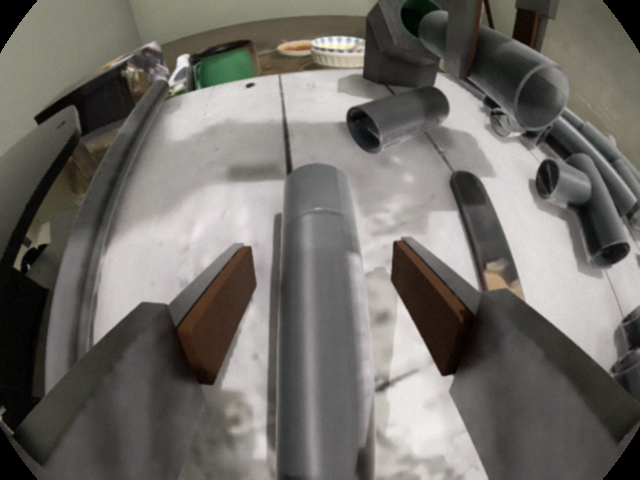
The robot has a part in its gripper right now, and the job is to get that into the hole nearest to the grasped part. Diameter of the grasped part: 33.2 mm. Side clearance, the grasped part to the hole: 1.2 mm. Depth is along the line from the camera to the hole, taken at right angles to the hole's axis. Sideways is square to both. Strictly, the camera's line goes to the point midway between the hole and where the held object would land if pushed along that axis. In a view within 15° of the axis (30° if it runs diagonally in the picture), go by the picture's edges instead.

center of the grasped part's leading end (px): [440, 32]
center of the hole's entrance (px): [423, 18]
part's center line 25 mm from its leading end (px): [457, 40]
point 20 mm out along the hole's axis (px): [436, 11]
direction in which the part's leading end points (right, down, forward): [-0.06, -0.83, 0.55]
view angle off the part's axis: 28 deg
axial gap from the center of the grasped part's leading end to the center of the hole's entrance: 10.5 mm
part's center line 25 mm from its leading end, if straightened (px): [459, 25]
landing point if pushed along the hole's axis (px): [433, 34]
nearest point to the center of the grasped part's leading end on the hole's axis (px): [430, 15]

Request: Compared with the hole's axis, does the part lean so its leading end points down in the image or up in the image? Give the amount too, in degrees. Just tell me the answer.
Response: 20 deg up

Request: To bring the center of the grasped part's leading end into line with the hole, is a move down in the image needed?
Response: no
